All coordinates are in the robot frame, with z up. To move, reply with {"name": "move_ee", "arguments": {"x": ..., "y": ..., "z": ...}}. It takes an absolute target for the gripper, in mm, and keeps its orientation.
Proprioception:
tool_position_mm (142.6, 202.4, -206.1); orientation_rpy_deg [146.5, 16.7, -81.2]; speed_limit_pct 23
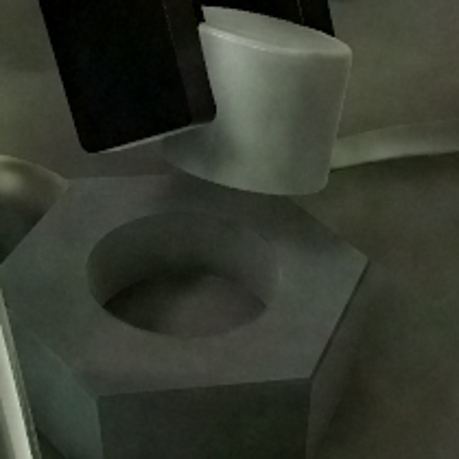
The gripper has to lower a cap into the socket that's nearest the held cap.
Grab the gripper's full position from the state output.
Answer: (142.6, 202.4, -206.1)

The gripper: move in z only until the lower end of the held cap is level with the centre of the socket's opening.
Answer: {"name": "move_ee", "arguments": {"x": 142.6, "y": 202.4, "z": -212.5}}

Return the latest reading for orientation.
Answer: [146.5, 16.7, -81.2]
